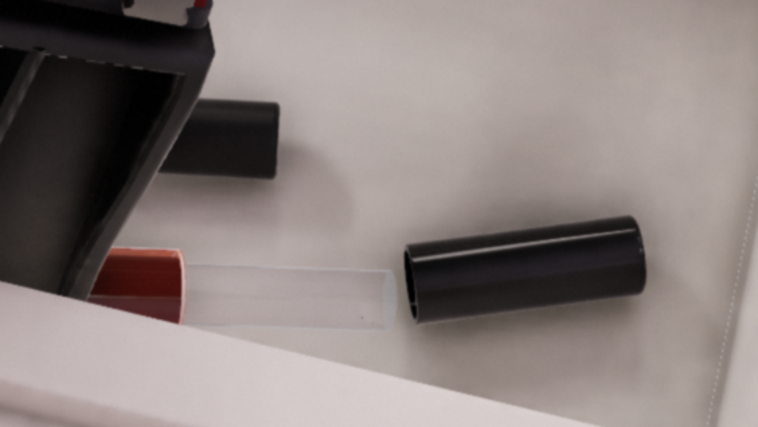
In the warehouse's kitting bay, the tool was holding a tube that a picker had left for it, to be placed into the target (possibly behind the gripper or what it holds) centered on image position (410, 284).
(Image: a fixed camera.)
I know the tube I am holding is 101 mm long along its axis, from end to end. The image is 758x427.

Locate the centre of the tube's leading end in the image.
[389, 301]
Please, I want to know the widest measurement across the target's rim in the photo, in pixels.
70
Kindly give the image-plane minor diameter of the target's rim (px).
8
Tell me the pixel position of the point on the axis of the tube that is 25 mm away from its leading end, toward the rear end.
[243, 296]
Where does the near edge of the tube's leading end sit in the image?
[397, 300]
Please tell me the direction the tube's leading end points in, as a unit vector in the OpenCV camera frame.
[0.97, 0.04, 0.25]
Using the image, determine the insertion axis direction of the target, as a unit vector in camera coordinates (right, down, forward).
[0.99, -0.13, 0.10]
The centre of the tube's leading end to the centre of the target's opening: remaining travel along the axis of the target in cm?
0.36 cm
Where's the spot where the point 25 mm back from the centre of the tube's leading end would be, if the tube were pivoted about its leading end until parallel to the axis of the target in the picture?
[241, 320]
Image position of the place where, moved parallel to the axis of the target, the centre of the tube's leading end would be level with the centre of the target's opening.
[410, 298]
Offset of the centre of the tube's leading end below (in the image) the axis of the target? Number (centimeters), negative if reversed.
+0.22
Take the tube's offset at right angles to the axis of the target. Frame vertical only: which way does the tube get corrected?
Toward the top
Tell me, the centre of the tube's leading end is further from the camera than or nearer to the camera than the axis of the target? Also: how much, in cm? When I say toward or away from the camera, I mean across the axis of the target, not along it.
0.31 cm further
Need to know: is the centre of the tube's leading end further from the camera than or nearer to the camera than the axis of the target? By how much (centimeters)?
0.31 cm further
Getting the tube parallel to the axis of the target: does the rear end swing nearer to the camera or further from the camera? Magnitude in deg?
9° further
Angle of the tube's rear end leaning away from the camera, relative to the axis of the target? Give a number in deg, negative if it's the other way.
-9
